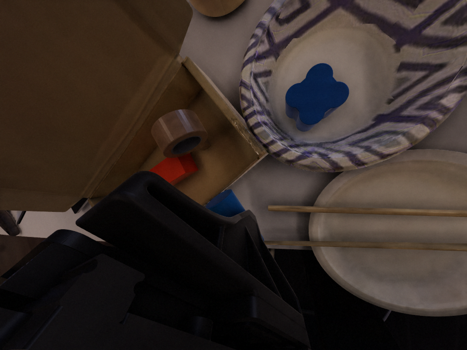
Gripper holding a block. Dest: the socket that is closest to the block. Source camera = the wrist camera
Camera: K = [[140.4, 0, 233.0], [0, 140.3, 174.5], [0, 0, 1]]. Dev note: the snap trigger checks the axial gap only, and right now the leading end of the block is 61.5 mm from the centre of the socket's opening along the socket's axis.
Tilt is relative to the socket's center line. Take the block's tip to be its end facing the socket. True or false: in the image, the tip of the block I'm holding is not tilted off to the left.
False
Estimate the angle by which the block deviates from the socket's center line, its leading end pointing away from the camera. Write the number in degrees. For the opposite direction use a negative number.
-11.3
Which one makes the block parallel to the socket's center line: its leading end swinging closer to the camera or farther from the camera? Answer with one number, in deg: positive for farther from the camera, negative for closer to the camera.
11.3
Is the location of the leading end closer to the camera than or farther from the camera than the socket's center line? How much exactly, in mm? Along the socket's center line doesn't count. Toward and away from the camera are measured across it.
Unclear from this view: somewhere between 16.0 mm closer and 4.0 mm closer. I'd look again from closer, or from another side.
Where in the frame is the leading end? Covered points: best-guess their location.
[218, 198]
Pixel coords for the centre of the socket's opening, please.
[187, 145]
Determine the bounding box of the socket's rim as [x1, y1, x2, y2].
[172, 136, 200, 153]
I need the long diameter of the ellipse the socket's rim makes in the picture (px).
31
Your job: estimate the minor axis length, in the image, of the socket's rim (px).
12
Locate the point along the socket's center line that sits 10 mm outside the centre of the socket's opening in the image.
[192, 153]
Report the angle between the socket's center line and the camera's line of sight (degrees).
68.6
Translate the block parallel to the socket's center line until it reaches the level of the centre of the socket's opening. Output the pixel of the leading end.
[185, 142]
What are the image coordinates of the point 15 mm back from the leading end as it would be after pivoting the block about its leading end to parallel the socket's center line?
[226, 212]
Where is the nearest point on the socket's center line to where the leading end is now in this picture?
[217, 198]
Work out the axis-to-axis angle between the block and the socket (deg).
12.1
